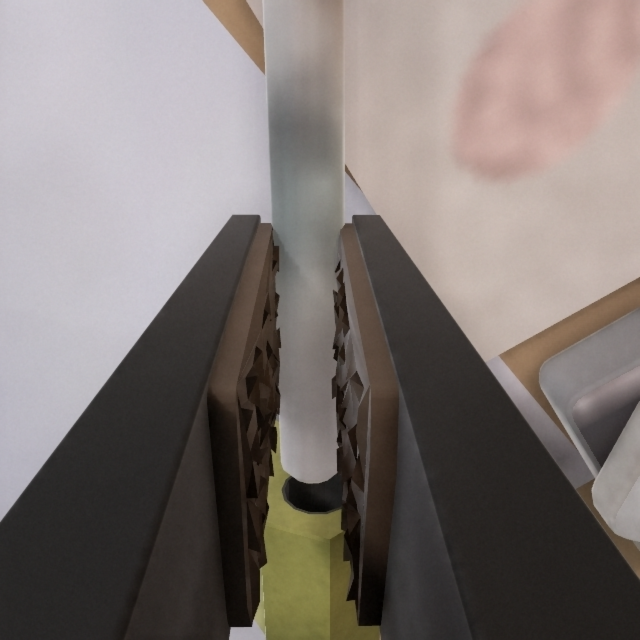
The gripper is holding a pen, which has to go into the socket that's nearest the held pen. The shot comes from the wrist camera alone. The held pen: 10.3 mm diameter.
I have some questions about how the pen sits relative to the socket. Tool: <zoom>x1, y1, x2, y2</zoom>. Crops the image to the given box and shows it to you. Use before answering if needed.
<zoom>190, 250, 490, 550</zoom>
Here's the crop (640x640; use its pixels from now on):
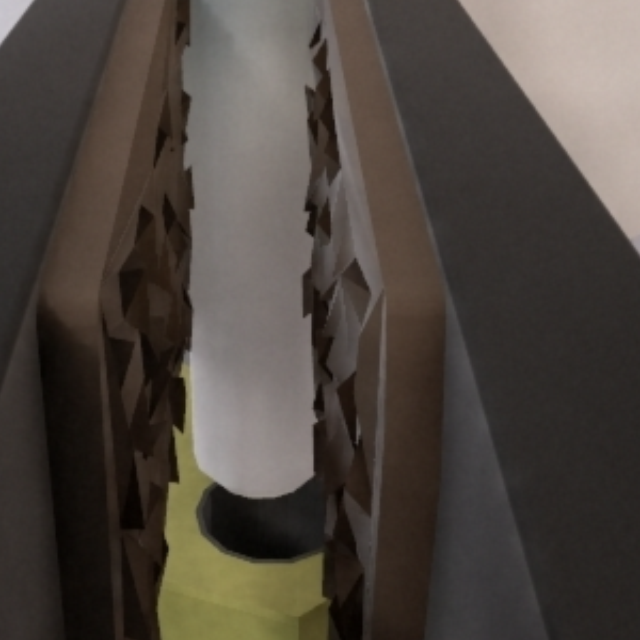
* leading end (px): (262, 474)
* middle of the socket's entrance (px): (273, 510)
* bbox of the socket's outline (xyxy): [203, 466, 343, 559]
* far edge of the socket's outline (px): (272, 466)
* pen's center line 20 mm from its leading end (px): (257, 227)
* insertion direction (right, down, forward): [0.01, 0.93, 0.37]
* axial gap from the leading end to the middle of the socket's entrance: 3.5 mm
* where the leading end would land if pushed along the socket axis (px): (263, 511)
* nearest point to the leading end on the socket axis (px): (272, 473)
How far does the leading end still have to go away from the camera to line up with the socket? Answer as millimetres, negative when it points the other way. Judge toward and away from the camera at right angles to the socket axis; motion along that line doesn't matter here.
0.1
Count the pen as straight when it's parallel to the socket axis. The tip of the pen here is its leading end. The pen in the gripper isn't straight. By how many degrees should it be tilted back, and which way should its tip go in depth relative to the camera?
4°, tip away from the camera
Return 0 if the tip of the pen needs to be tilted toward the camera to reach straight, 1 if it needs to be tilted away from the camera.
1
